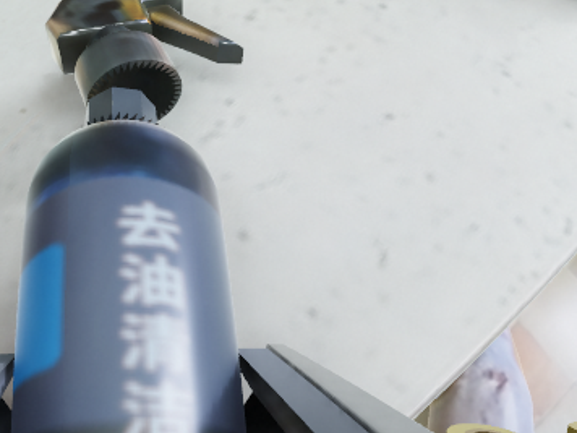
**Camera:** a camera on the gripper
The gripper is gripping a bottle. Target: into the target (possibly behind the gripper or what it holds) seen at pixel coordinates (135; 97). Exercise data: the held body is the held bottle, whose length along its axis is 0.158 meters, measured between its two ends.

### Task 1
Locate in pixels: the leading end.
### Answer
(120, 112)
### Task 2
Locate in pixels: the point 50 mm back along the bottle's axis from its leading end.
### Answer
(123, 248)
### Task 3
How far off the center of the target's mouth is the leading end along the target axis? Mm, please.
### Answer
5 mm
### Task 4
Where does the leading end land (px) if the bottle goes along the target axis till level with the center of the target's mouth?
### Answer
(115, 101)
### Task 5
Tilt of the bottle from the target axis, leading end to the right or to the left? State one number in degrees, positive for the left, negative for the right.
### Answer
-13
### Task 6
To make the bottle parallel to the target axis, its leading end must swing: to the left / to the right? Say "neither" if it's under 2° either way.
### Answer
left
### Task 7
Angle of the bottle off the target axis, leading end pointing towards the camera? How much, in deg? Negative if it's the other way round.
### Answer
-7
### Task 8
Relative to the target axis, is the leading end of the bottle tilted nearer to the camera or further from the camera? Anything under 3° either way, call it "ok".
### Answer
further
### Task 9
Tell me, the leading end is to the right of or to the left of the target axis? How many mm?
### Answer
left, 6 mm
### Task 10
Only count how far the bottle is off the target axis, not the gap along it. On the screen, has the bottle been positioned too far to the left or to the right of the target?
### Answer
It has been positioned too far to the left.
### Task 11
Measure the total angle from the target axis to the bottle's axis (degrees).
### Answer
15°
